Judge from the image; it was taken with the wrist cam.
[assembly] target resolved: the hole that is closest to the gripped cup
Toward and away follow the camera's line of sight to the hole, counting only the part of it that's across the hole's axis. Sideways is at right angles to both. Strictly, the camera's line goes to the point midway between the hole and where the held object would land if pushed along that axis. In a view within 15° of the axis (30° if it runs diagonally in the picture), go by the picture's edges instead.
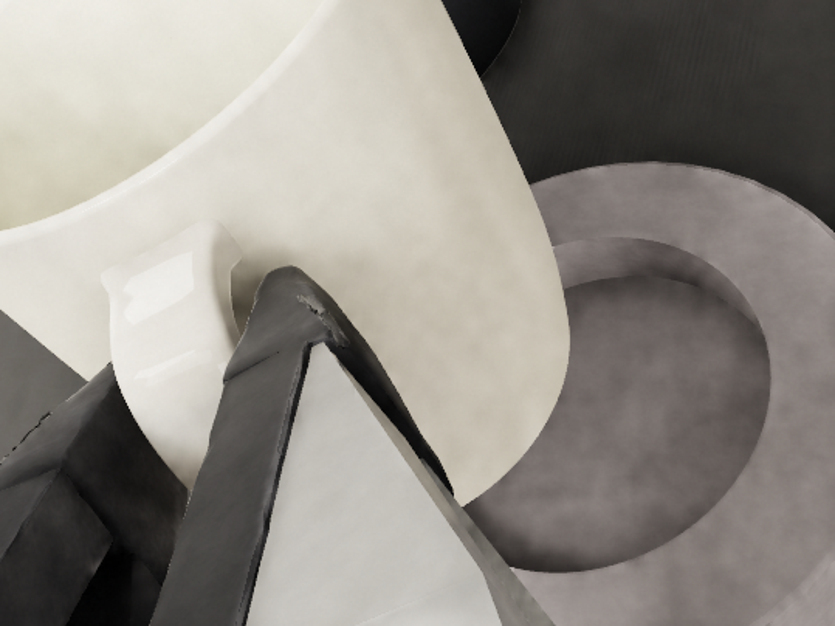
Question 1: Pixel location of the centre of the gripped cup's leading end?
[408, 385]

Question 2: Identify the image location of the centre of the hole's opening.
[572, 391]

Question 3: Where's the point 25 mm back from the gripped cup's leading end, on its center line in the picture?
[338, 297]

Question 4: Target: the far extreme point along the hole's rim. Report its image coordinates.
[479, 285]

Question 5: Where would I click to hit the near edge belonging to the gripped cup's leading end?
[487, 497]

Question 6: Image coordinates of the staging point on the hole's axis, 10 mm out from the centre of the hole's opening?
[552, 363]

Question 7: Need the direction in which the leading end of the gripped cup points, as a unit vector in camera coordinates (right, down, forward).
[0.53, 0.66, 0.53]

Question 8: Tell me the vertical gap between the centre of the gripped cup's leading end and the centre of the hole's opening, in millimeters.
27.4

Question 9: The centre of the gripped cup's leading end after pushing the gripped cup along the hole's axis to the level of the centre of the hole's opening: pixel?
[473, 460]

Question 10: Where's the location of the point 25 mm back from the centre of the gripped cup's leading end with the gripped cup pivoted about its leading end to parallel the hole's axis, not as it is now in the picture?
[339, 307]

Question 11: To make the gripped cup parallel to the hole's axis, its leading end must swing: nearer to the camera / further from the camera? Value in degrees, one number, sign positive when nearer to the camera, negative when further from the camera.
-5
